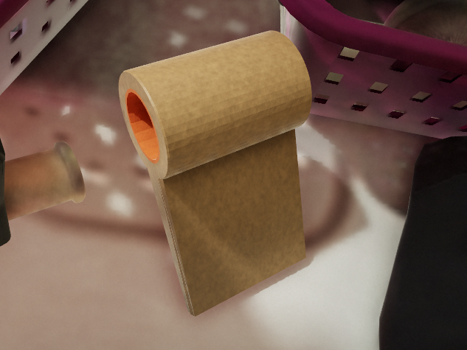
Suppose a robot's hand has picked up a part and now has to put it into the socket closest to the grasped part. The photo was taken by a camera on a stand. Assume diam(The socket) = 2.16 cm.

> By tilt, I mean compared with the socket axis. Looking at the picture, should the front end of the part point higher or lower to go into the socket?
higher
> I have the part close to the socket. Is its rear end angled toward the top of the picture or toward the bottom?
Top
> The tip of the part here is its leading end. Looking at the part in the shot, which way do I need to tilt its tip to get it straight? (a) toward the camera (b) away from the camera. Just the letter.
a
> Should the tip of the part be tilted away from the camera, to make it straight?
No
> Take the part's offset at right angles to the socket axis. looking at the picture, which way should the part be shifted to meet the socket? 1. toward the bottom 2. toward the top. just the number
2
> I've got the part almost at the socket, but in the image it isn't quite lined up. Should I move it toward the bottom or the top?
top
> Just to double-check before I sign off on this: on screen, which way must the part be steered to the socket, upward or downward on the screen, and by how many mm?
Upward, 6 mm
